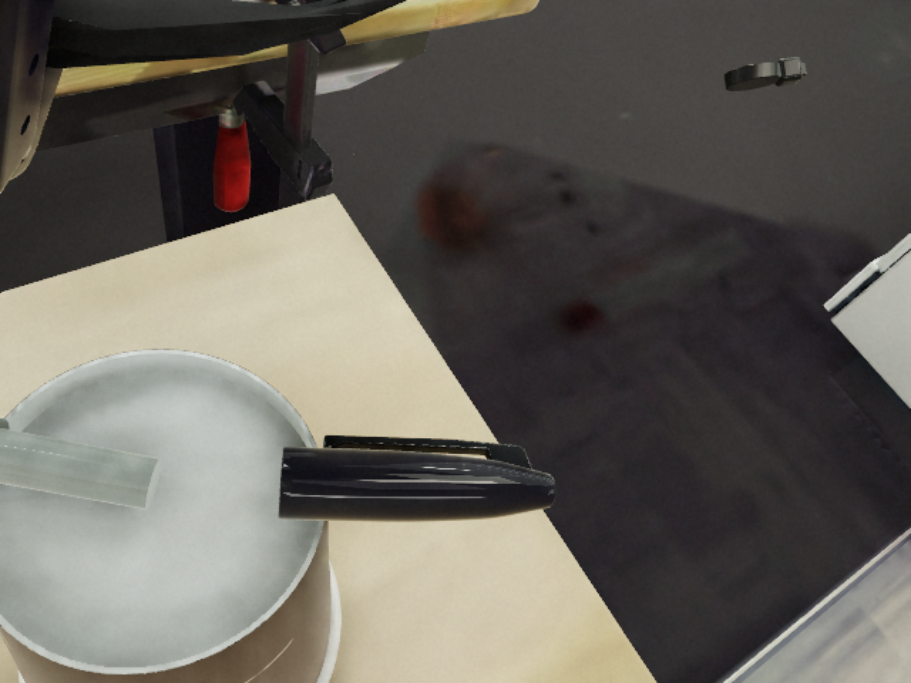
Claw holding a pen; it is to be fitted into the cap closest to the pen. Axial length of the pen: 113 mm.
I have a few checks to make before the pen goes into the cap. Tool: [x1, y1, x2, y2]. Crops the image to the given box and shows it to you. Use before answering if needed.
[0, 193, 490, 683]
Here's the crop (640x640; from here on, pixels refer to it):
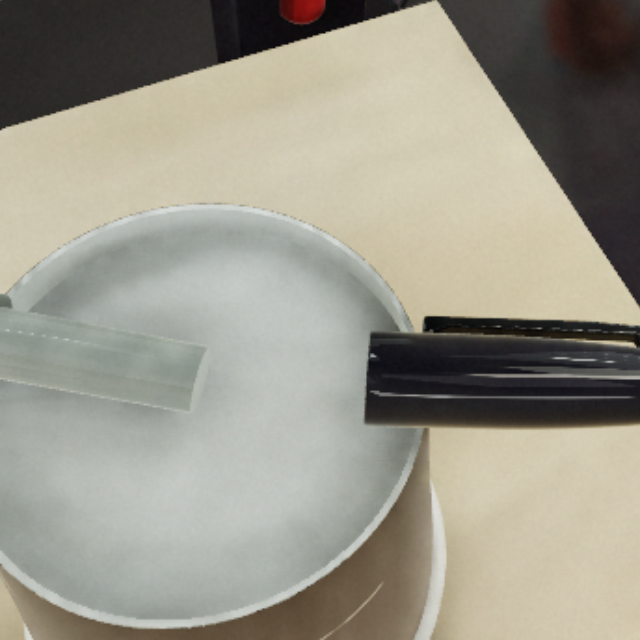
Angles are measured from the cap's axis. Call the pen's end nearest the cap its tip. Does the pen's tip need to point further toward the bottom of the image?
No
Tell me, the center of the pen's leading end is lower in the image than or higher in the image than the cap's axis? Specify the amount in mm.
0.8 mm lower
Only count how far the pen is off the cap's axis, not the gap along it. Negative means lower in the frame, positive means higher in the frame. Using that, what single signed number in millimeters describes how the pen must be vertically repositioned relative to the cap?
+0.8 mm
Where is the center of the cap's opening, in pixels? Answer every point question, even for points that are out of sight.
(366, 378)
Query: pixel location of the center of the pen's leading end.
(200, 379)
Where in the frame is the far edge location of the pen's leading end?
(205, 379)
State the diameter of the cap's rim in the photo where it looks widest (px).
77
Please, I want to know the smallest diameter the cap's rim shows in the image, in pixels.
0
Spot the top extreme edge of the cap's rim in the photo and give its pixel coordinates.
(369, 339)
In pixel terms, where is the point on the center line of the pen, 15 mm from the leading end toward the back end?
(83, 357)
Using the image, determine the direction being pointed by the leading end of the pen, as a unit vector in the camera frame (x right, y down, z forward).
[0.96, 0.22, 0.18]
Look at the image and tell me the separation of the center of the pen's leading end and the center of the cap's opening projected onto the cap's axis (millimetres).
21.7
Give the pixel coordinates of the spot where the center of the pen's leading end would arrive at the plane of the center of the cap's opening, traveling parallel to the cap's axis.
(365, 384)
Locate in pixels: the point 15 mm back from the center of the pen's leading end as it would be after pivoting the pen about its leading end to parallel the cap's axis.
(79, 376)
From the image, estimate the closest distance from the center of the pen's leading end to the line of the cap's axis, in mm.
2.9
